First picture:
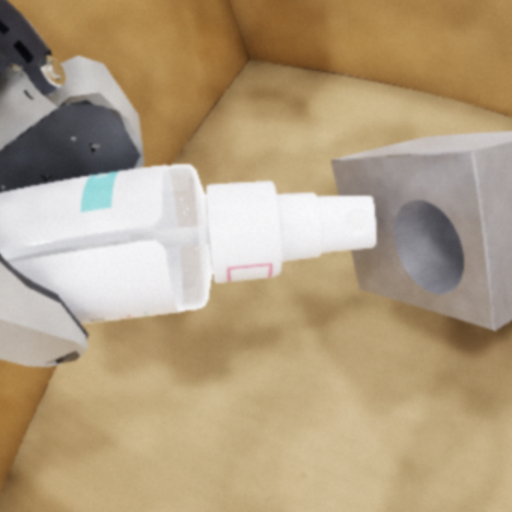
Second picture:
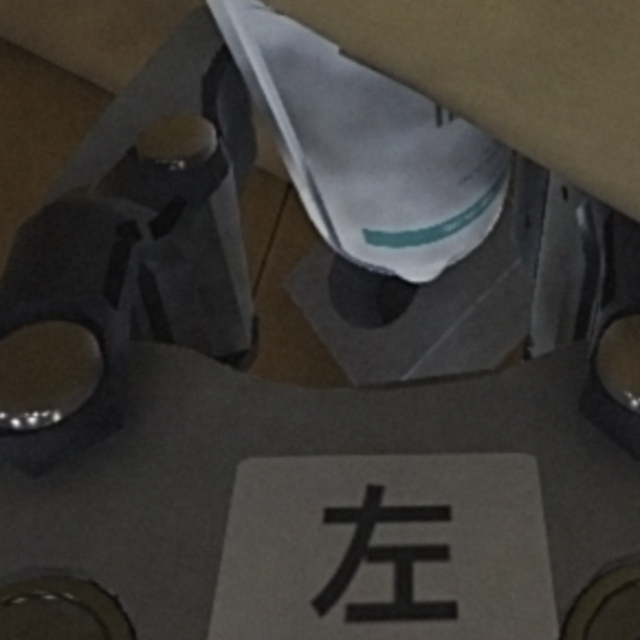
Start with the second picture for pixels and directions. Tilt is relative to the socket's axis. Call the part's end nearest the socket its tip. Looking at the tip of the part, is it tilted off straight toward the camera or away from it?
Away
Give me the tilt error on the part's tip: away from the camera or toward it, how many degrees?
Away from the camera, 19°
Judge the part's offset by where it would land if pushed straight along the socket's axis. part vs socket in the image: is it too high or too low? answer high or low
high
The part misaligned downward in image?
No
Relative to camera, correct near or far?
Far
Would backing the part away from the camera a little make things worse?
No
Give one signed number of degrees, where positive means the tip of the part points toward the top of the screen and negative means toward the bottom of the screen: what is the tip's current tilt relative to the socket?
-13
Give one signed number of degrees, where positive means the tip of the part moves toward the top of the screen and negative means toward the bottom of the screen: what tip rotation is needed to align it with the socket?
13
